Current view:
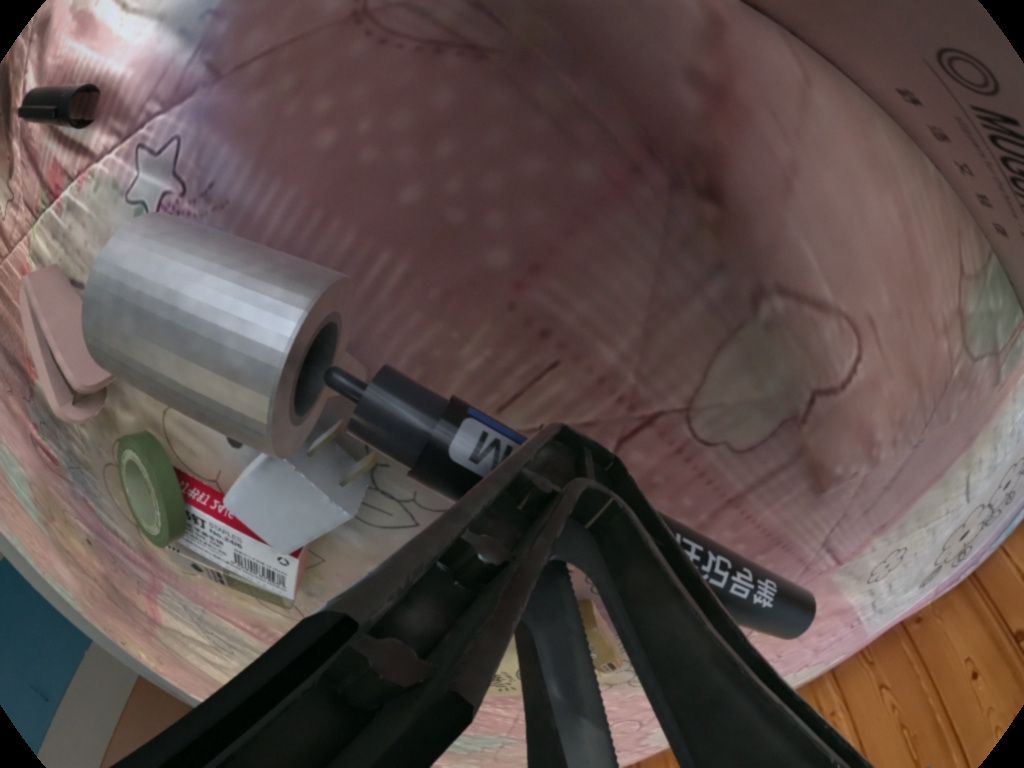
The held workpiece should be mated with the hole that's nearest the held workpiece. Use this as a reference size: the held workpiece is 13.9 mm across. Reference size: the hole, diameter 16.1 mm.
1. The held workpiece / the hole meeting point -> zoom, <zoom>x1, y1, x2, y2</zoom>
<zoom>170, 220, 570, 620</zoom>
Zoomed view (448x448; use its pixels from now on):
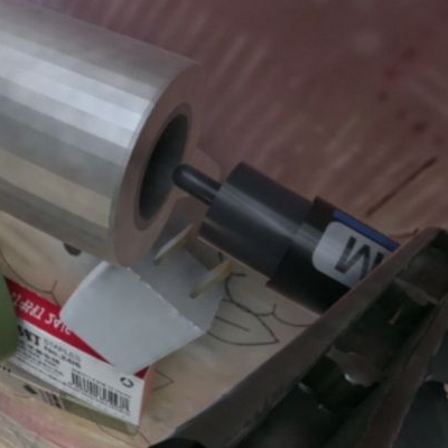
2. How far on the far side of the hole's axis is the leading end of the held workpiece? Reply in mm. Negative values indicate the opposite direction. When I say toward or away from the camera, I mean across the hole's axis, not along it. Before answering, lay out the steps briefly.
Leading end at (173, 169), hole at (164, 167)
Gap along the axis ≈ 2.6 mm
Pushed straight in, it lands at (156, 162)
Its miss has a component of 8.8 px closer to the camera
Scale that way ≈ 1.99 px/mm
Offset = 8.8 / 1.99 = 4.4 mm
Final answer: -4.4
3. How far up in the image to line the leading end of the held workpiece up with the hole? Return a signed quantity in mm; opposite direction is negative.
-0.1
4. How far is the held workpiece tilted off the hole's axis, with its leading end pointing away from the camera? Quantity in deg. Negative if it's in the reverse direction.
1
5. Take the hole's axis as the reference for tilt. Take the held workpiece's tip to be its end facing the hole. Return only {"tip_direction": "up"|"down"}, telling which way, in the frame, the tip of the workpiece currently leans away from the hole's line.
{"tip_direction": "up"}
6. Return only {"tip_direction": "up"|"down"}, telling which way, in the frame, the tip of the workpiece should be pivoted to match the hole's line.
{"tip_direction": "down"}
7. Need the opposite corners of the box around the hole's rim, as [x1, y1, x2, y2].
[138, 113, 187, 220]
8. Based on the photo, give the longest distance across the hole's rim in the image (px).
114 px
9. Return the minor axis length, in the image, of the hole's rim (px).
30 px
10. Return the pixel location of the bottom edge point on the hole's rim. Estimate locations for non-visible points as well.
(145, 220)
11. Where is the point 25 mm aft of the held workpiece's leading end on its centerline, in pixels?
(336, 266)
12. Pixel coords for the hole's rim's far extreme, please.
(177, 172)
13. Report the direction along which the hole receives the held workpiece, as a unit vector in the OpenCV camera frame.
[-0.92, -0.35, -0.17]
